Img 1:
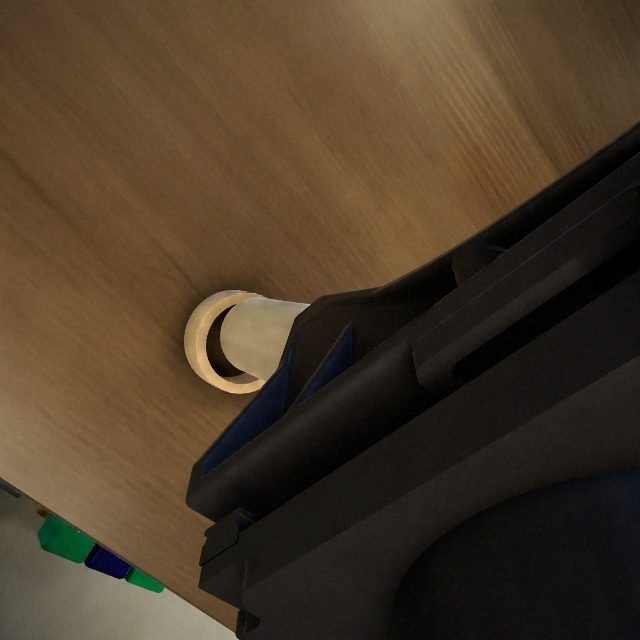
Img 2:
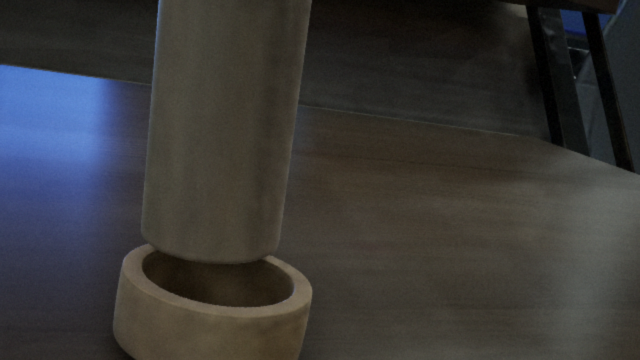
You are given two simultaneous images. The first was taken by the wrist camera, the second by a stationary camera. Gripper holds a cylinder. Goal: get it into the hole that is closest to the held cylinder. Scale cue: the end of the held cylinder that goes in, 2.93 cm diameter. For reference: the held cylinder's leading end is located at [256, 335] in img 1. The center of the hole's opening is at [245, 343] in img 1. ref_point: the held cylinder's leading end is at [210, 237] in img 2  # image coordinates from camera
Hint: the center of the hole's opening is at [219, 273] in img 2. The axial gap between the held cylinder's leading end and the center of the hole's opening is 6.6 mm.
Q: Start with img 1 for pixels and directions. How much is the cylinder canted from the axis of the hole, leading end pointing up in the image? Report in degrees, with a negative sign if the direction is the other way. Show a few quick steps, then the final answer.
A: Leading end at [256, 335]
20 mm back along its center line: [275, 341]
If it were straight, that would be at [279, 342]
The difference has a component of 0.2 px up in the image
At about 2.79 px/mm, that's 0.2 / 2.79 = 0.1 mm
Its tail end leans asin(0.1 / 20) = 0° that way
So: 0
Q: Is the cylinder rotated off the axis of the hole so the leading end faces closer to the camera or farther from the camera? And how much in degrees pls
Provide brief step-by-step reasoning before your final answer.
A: Leading end at [256, 335]
20 mm back along its center line: [275, 341]
If it were straight, that would be at [279, 342]
The difference has a component of 3.9 px closer to the camera
At about 2.45 px/mm, that's 3.9 / 2.45 = 1.6 mm
Its tail end leans asin(1.6 / 20) = 5° that way, so its leading end points farther from the camera
So: 5° farther
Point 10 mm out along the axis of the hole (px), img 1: [256, 347]
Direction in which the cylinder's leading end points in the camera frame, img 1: [-0.44, -0.09, 0.89]
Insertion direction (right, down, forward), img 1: [-0.51, -0.12, 0.85]
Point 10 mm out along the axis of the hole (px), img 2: [227, 229]
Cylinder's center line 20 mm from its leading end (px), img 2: [220, 147]
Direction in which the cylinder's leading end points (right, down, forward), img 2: [-0.15, 0.95, 0.28]
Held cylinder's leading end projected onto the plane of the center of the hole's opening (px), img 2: [205, 265]
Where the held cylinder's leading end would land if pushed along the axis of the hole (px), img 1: [248, 332]
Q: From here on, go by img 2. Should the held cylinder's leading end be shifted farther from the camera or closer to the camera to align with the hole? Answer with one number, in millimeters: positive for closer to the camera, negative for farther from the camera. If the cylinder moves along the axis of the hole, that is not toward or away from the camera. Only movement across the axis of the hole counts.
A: +3.0
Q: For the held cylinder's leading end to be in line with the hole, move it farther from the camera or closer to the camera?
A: Closer
